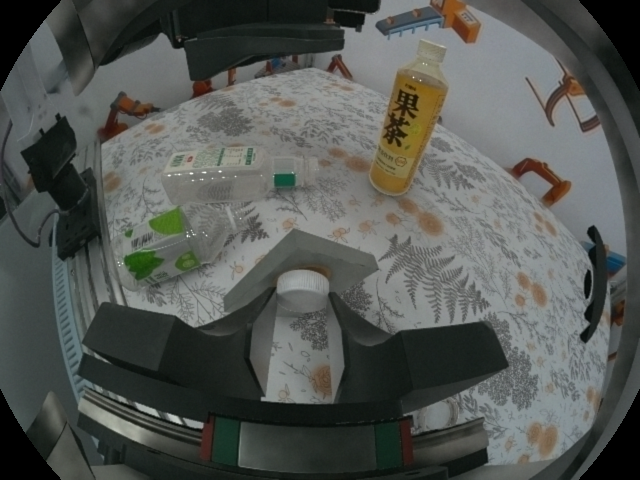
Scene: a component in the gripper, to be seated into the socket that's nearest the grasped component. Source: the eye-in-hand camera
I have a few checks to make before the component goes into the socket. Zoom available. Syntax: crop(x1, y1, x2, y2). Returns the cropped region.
crop(260, 240, 360, 340)
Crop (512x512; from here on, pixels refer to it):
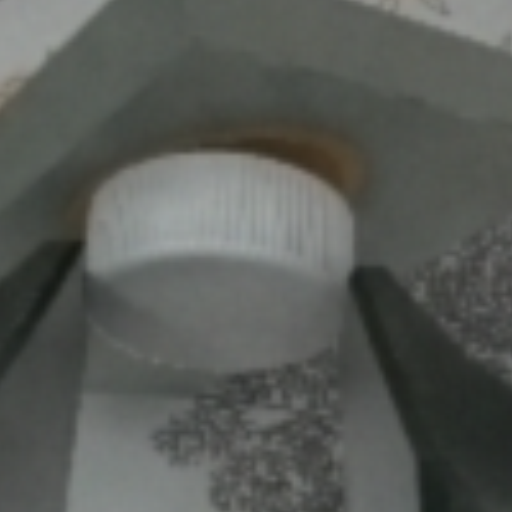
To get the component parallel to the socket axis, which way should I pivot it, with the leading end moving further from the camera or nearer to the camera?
Nearer
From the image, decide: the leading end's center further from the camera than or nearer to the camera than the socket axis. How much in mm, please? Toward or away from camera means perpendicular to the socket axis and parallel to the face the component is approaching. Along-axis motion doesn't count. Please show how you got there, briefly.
Leading end at [221, 225], socket at [217, 203]
Gap along the axis ≈ 4.5 mm
Pushed straight in, it lands at [214, 193]
Its miss has a component of 10.5 px nearer to the camera
Scale that way ≈ 3.31 px/mm
Offset = 10.5 / 3.31 = 3.2 mm
So: 3.2 mm nearer
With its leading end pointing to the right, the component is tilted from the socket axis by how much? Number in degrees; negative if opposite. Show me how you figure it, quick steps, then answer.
Leading end at [221, 225]
10 mm back along its center line: [217, 296]
If it were straight, that would be at [236, 299]
The difference has a component of 18.1 px to the left
At about 8.29 px/mm, that's 18.1 / 8.29 = 2.2 mm
Its back end leans asin(2.2 / 10) = 13° that way, so its leading end points to the right
So: +13
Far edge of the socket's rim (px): [227, 252]
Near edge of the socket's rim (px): [205, 145]
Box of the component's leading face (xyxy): [89, 151, 352, 288]
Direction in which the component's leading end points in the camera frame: [0.01, -0.75, 0.67]
